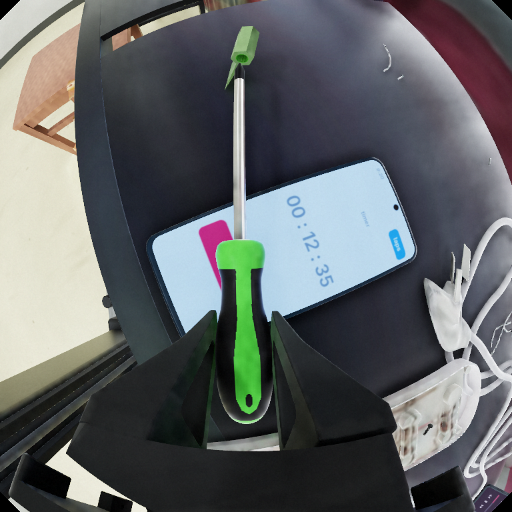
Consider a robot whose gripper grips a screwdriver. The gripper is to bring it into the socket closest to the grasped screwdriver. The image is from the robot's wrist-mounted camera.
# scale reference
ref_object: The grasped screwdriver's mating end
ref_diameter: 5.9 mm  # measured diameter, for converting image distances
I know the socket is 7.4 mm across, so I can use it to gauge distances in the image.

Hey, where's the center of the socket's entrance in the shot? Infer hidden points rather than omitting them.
(242, 58)

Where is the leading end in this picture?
(239, 63)

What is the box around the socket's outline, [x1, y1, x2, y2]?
[236, 54, 247, 62]

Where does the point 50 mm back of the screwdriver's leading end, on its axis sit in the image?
(239, 128)

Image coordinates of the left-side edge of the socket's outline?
(236, 57)

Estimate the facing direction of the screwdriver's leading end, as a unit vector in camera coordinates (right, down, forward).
[-0.02, -1.00, 0.01]

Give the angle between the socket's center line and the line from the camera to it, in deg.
43°

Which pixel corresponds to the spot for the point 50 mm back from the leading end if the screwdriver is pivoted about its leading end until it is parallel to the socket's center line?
(224, 128)

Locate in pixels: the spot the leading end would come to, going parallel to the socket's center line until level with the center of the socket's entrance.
(241, 56)

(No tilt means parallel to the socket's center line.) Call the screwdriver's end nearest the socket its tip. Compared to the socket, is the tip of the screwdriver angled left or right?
Left.

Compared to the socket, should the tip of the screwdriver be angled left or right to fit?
Right.

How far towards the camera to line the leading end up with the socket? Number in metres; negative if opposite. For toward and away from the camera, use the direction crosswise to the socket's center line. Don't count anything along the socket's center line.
-0.002
